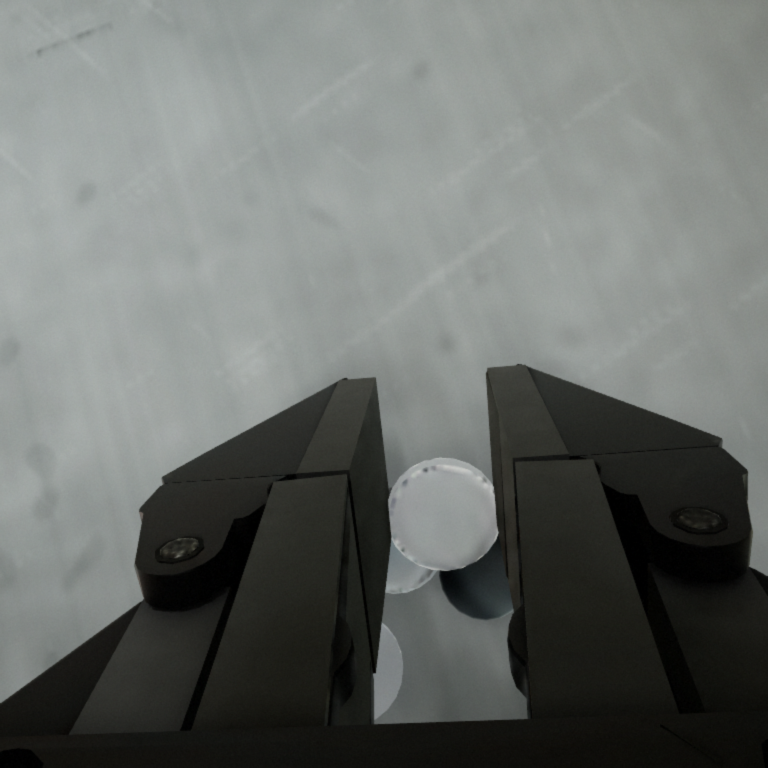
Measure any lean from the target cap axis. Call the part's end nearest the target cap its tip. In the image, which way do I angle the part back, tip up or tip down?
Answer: Tip down
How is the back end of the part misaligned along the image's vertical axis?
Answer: Tilted down
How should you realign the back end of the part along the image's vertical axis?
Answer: Tilt it up
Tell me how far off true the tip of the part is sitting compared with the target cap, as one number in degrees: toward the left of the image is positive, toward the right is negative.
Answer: 6°
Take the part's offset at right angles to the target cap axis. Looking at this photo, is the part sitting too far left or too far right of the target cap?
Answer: It's sitting too far right.
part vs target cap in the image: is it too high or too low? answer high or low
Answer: high
